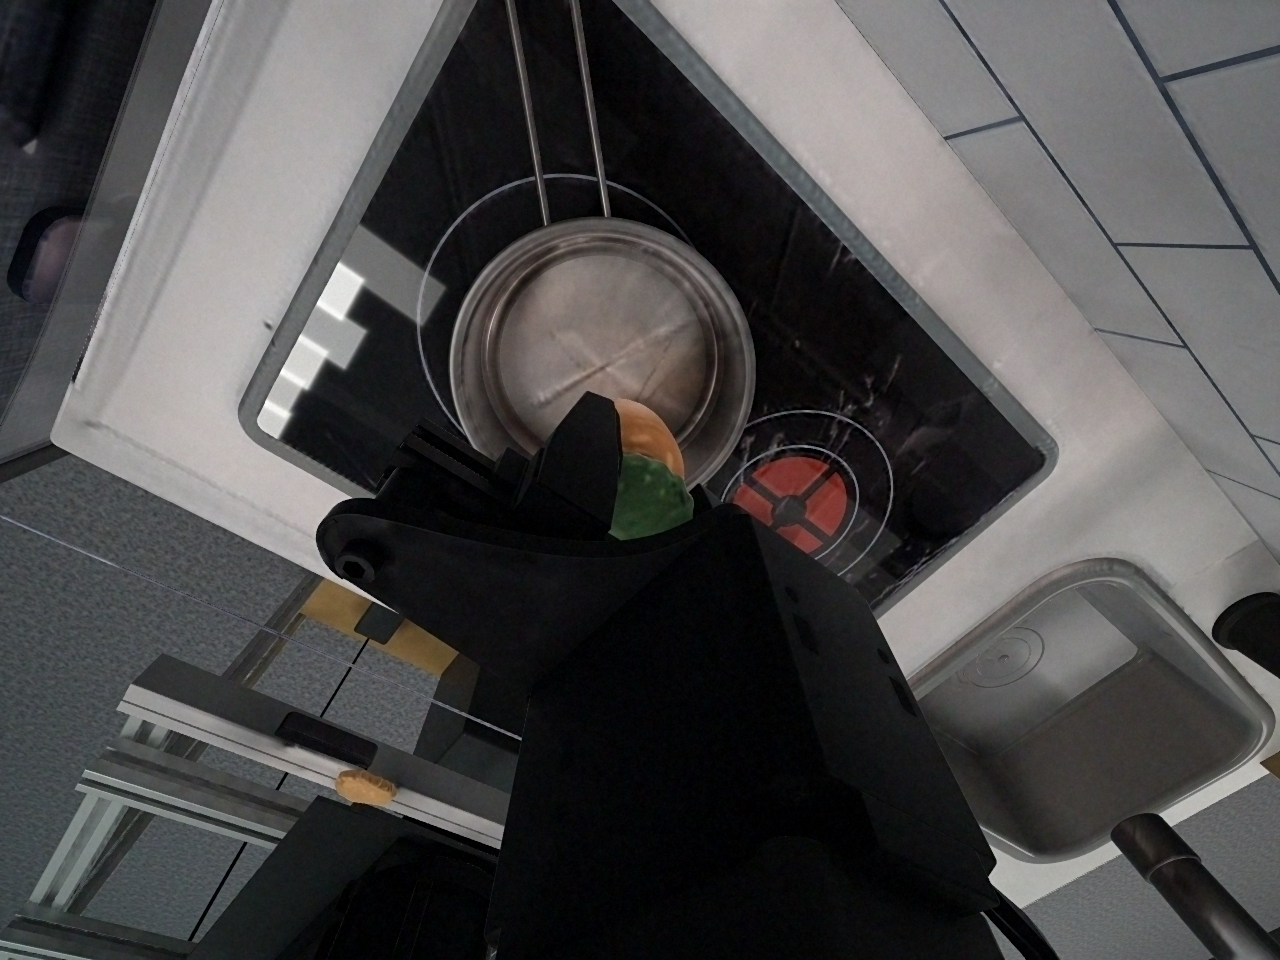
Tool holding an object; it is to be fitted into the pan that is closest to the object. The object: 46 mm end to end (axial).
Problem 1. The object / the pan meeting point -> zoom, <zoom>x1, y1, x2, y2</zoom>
<zoom>280, 20, 930, 670</zoom>
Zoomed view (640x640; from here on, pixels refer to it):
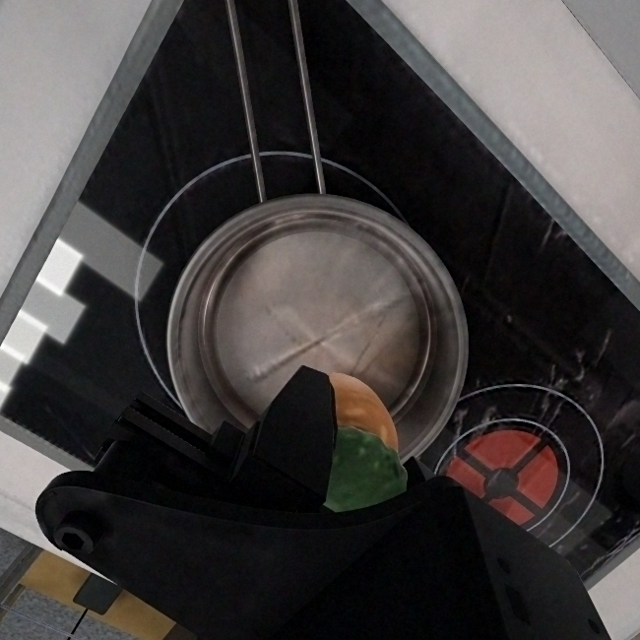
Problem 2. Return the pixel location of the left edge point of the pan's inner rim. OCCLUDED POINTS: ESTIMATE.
(175, 367)
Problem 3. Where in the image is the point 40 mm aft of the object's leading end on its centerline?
(345, 490)
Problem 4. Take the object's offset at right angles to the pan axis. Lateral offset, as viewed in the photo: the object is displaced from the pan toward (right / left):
Right
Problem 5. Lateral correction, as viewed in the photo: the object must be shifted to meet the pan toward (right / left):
Left
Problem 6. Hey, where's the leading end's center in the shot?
(330, 430)
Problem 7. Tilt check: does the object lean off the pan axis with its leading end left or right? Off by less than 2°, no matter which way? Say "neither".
Left
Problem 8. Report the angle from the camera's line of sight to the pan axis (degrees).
16°
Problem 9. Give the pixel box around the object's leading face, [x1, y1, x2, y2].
[270, 371, 388, 484]
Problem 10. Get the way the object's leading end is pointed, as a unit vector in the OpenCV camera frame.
[-0.13, -0.40, 0.91]
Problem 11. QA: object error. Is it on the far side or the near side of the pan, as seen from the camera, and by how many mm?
Far side, 18 mm
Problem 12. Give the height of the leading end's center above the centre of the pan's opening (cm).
1.4 cm
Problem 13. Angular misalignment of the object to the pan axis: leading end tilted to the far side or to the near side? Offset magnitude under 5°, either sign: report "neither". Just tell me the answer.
neither
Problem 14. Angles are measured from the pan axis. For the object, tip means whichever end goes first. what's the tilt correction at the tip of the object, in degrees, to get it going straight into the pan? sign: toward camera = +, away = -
+2°
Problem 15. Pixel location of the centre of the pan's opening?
(318, 362)
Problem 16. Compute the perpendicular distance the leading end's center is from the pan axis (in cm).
1.8 cm
